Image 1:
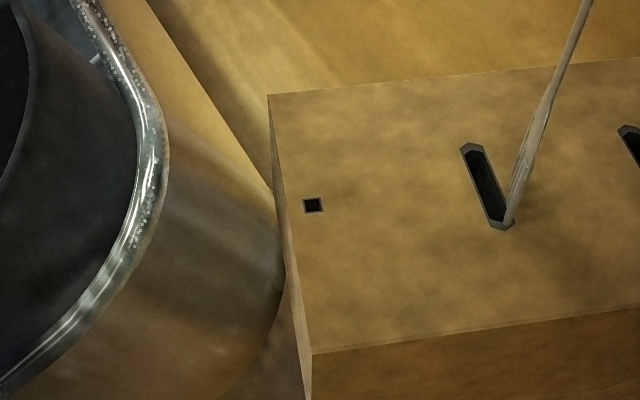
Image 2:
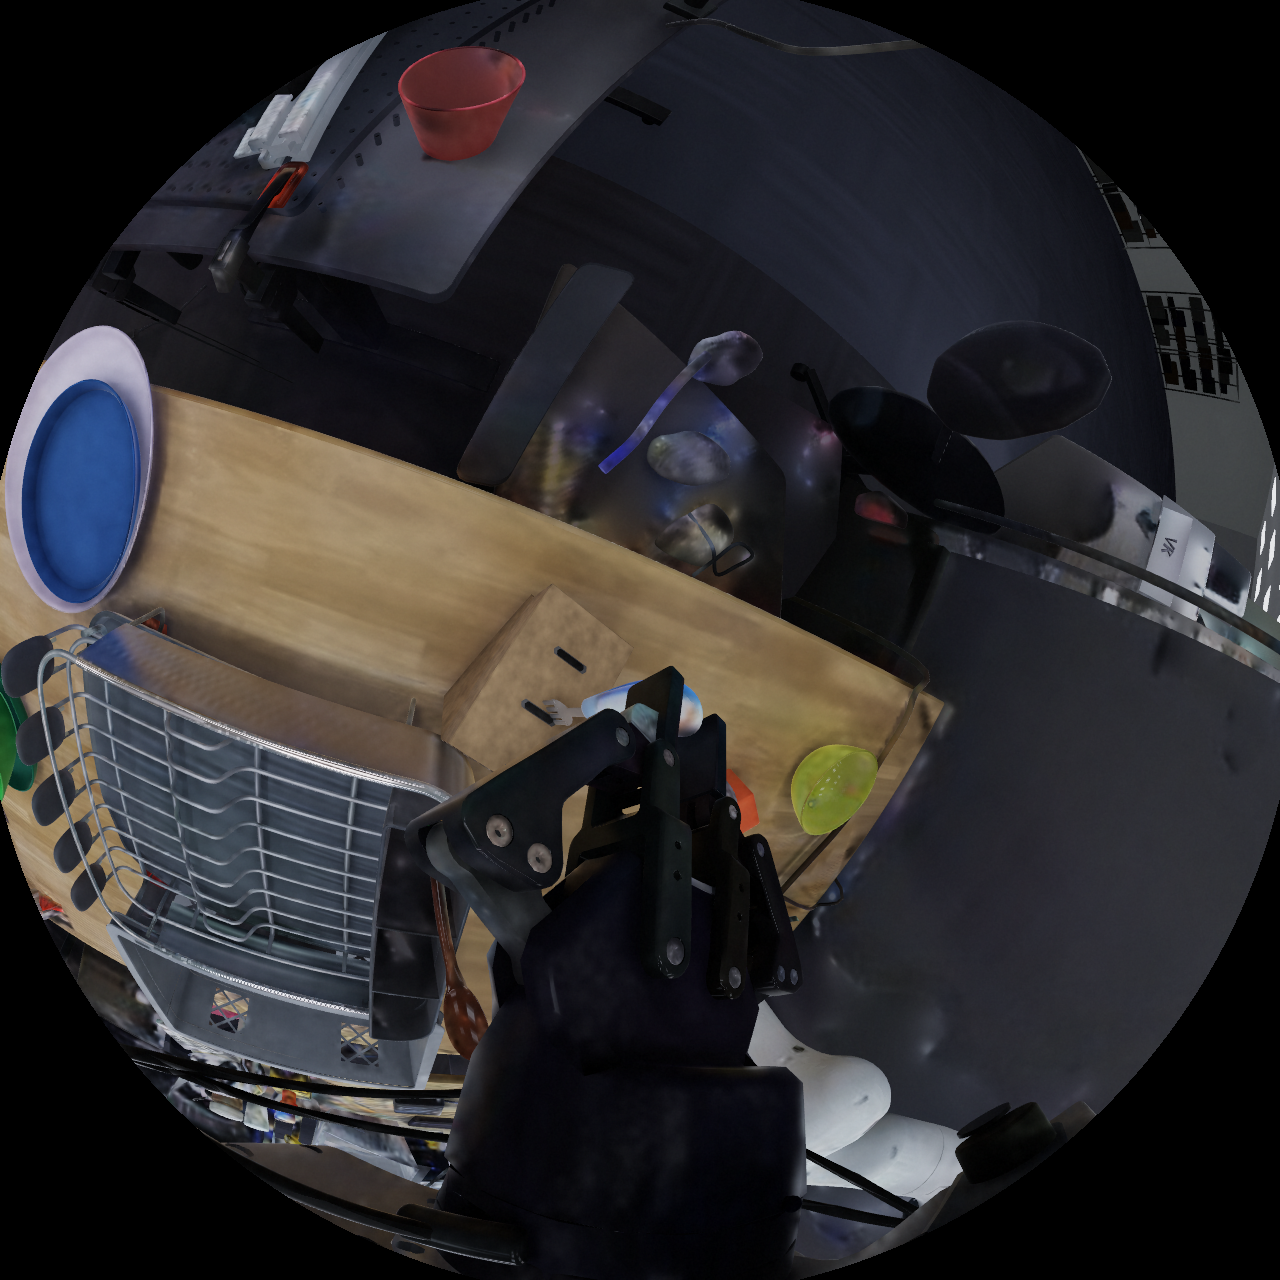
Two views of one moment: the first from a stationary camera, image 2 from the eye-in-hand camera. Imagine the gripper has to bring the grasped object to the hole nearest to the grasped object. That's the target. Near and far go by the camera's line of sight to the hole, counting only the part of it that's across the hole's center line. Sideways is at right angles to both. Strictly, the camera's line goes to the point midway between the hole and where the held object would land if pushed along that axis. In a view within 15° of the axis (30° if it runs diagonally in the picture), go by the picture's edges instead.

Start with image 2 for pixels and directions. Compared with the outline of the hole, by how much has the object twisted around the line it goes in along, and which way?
Clockwise, 26.7°.

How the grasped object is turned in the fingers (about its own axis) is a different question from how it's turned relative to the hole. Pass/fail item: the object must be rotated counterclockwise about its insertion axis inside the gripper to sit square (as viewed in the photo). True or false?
True

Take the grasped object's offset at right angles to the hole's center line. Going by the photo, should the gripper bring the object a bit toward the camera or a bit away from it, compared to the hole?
A bit toward the camera, 6.6 mm.
